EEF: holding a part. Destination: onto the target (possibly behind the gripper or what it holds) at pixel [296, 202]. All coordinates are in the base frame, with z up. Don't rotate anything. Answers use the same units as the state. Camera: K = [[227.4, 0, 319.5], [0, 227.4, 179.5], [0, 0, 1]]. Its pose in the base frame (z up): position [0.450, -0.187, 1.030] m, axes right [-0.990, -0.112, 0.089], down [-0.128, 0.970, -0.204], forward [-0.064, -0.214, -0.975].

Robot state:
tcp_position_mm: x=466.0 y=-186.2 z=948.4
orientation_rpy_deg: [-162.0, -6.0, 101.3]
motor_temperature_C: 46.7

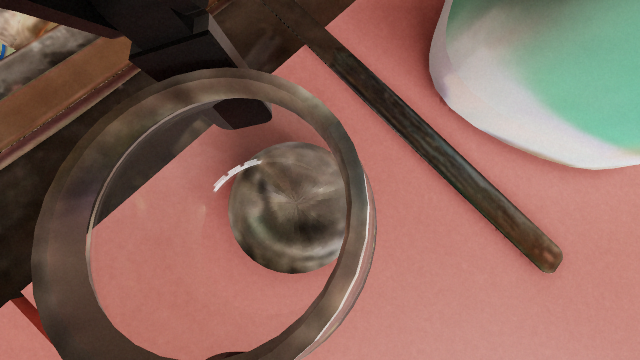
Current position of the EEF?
x=466.0 y=-186.2 z=948.4

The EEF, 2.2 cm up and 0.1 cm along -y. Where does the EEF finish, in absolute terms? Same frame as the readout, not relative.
x=466.0 y=-187.2 z=970.4

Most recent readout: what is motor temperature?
46.7 C
